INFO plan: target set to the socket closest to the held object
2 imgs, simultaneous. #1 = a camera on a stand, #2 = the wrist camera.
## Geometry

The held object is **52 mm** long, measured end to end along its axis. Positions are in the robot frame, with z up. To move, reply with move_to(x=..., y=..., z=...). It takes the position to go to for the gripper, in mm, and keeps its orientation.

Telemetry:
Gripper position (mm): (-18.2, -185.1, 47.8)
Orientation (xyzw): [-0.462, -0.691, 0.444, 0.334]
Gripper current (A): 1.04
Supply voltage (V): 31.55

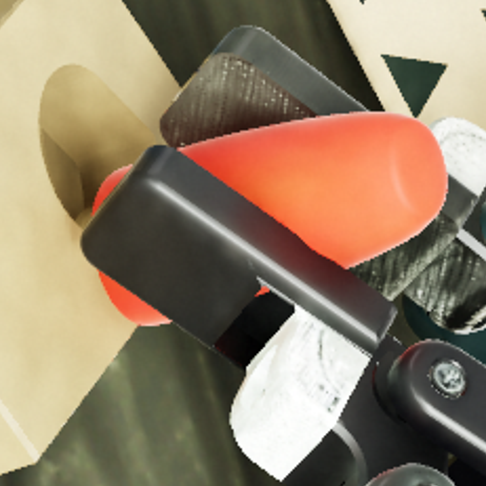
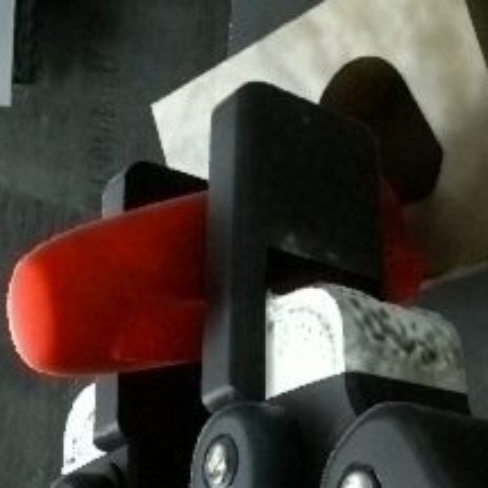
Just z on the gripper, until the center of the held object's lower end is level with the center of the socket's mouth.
move_to(x=-18.2, y=-185.1, z=46.7)
